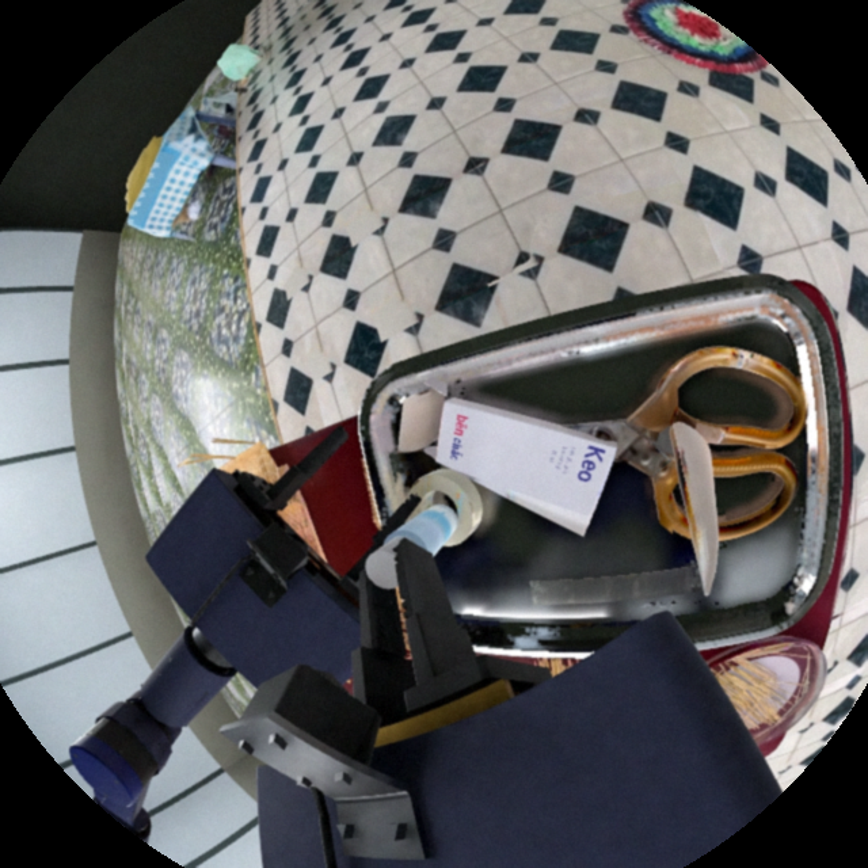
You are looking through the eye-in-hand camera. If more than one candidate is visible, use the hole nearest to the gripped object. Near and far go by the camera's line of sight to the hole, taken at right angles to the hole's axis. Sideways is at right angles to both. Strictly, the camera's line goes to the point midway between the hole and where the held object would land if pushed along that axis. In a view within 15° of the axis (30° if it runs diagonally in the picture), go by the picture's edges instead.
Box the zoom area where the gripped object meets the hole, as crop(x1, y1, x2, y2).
crop(350, 430, 500, 580)
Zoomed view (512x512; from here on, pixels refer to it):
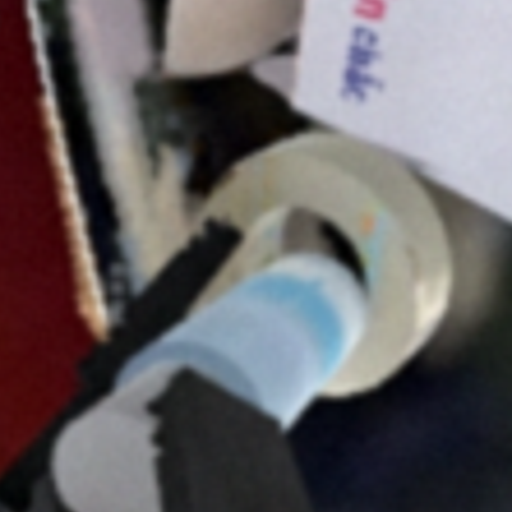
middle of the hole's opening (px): [302, 277]
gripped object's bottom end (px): [309, 308]
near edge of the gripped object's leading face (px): [354, 275]
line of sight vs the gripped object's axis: 20 degrees
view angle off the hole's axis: 35 degrees
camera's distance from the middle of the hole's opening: 22.1 cm
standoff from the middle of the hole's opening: 0.55 cm
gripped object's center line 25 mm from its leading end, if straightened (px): [238, 360]
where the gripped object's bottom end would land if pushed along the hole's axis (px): [322, 298]
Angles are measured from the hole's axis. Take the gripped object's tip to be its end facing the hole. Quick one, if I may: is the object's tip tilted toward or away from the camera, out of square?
Away
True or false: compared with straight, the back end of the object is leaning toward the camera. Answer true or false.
true
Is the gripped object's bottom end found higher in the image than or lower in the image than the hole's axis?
lower
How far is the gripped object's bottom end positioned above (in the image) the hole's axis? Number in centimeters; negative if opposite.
-0.53
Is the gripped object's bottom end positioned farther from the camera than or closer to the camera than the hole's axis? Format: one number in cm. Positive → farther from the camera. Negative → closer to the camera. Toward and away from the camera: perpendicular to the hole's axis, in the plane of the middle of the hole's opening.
-0.09
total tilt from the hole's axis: 15 degrees
